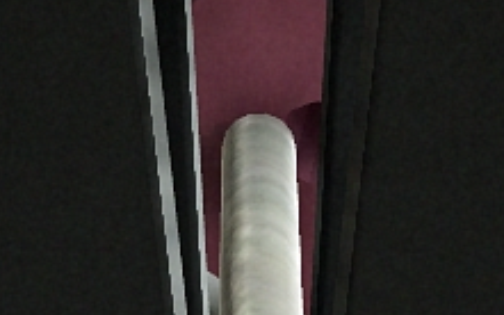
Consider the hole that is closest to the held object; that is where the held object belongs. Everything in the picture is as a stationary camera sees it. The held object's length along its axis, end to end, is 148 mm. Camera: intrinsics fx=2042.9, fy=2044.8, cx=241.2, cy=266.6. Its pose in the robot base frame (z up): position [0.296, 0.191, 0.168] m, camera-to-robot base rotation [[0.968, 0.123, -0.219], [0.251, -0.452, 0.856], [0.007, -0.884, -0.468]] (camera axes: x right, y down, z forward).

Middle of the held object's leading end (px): [259, 139]
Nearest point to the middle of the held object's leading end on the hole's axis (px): [321, 145]
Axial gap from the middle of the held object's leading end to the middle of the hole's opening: 1 mm

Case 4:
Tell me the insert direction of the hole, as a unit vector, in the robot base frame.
[-0.12, 0.99, 0.00]
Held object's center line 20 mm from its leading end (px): [253, 238]
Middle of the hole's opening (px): [322, 143]

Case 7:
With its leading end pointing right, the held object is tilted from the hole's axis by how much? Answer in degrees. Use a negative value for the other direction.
-6.5

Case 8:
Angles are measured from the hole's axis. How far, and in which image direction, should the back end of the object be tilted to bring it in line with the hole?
6.5° to the left

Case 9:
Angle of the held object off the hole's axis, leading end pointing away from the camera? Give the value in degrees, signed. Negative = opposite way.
-2.7
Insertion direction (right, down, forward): [0.13, -0.46, 0.88]
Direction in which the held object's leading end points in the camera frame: [0.03, -0.53, 0.85]

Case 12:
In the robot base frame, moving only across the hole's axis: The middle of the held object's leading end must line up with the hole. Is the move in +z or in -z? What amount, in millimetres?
0 mm

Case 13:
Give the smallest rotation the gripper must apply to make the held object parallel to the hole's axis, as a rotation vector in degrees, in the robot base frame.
[-4, 0, -6]
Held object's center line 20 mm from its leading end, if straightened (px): [232, 224]

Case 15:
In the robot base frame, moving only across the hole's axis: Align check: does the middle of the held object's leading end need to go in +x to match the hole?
Yes
